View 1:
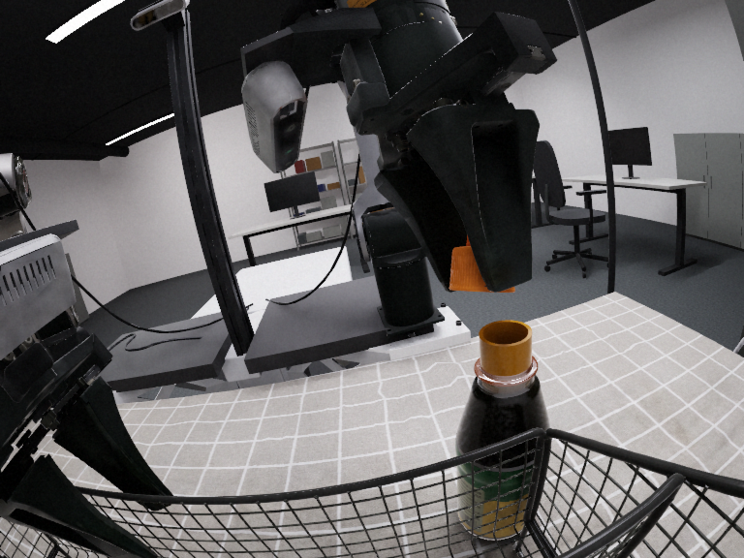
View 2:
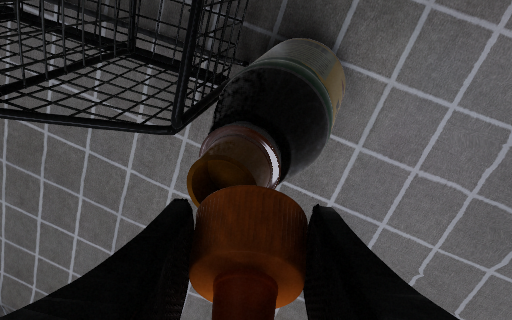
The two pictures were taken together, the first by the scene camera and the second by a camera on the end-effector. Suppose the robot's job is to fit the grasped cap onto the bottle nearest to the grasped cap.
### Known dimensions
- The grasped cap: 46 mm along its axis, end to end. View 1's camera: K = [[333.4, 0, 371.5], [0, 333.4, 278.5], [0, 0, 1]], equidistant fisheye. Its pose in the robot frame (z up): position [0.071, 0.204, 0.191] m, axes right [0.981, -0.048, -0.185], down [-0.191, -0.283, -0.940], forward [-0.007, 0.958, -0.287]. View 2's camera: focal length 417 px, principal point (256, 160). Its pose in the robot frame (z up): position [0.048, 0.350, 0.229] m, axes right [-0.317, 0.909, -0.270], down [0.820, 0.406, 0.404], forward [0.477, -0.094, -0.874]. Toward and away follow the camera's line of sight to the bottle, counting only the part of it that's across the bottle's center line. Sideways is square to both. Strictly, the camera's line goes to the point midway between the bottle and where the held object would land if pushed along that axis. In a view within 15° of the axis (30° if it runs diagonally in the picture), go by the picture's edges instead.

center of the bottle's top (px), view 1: (505, 332)
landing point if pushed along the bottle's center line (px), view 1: (484, 322)
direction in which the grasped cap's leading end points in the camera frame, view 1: [-0.04, 1.00, 0.00]
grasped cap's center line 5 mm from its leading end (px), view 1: (482, 280)
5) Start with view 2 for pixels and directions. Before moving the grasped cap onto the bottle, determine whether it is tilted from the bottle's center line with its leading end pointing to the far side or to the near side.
near side
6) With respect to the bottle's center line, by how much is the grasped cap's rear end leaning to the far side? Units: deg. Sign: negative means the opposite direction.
11
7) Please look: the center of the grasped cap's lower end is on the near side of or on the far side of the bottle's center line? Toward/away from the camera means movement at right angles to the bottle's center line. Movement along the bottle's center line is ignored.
near side
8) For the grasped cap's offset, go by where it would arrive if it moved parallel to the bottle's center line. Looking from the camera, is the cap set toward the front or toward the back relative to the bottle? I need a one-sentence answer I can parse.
It is set toward the front.
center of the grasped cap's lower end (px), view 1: (482, 291)
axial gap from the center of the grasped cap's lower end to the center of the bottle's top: 1.67 cm
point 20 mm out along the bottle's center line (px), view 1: (504, 291)
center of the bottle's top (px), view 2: (221, 189)
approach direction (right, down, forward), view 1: [0.19, 0.94, 0.29]
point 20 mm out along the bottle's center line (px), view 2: (197, 221)
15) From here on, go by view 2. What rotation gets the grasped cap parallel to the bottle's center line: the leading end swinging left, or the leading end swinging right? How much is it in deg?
18° right
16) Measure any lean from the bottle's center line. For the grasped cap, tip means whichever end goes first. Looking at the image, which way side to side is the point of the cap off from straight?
Left
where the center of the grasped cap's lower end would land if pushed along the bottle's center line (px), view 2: (266, 194)
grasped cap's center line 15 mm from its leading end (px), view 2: (247, 268)
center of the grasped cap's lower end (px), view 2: (251, 222)
